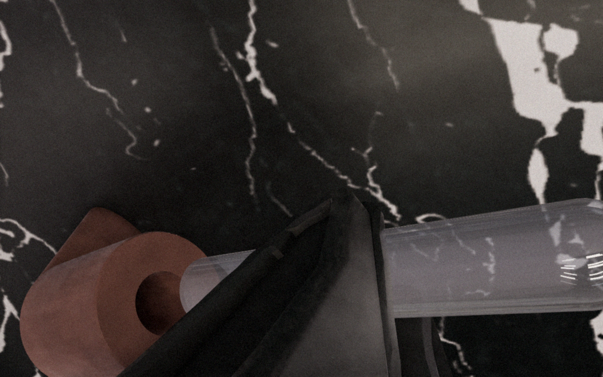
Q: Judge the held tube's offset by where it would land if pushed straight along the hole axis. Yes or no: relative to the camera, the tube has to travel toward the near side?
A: No
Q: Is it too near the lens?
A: Yes
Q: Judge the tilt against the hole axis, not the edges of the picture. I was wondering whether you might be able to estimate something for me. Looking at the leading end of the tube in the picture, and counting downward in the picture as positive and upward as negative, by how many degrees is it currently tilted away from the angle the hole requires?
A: -4°
